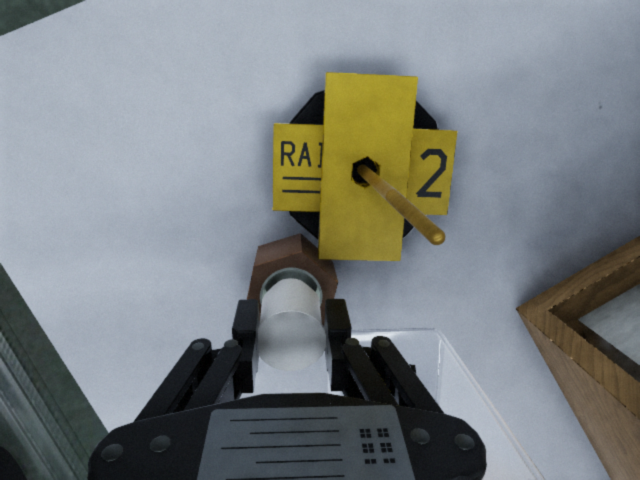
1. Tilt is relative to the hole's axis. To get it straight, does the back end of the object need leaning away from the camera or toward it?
Toward the camera

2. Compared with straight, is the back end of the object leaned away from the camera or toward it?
Away from the camera

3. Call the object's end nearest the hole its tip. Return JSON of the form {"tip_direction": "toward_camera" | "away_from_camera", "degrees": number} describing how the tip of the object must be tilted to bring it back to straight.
{"tip_direction": "away_from_camera", "degrees": 6.6}
